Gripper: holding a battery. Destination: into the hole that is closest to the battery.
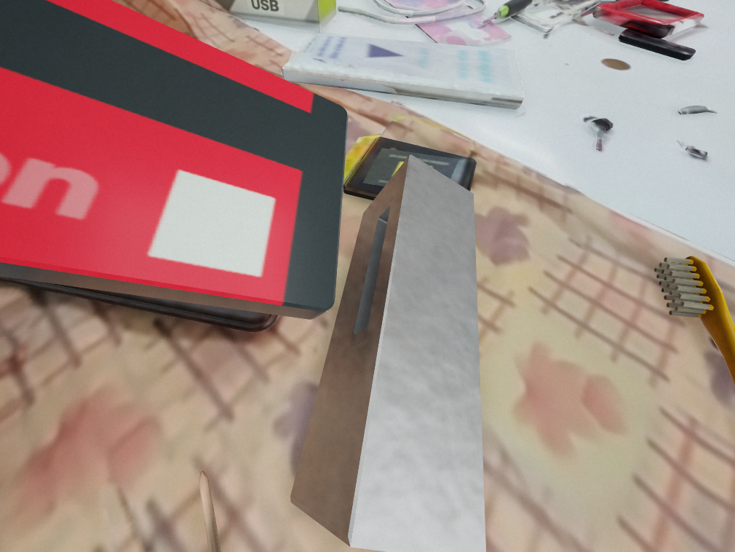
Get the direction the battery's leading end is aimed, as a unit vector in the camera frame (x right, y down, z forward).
[0.90, 0.20, 0.39]

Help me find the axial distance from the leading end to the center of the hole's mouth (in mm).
19.7 mm

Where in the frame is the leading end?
[336, 203]

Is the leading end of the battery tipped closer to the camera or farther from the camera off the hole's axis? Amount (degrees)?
farther, 7°

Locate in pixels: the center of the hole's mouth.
[373, 263]

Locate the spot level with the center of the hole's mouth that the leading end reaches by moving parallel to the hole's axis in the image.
[430, 252]

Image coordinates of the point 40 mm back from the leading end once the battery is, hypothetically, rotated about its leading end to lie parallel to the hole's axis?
[54, 57]

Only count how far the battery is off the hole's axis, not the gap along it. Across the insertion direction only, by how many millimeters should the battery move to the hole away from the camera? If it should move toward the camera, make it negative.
+27.1 mm

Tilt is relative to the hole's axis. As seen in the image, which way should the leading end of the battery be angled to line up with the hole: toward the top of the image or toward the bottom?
bottom

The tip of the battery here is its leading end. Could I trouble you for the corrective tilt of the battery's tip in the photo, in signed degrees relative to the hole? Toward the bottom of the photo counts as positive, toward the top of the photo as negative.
+10°

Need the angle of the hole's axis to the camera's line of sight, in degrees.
71°

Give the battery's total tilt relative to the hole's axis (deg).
13°
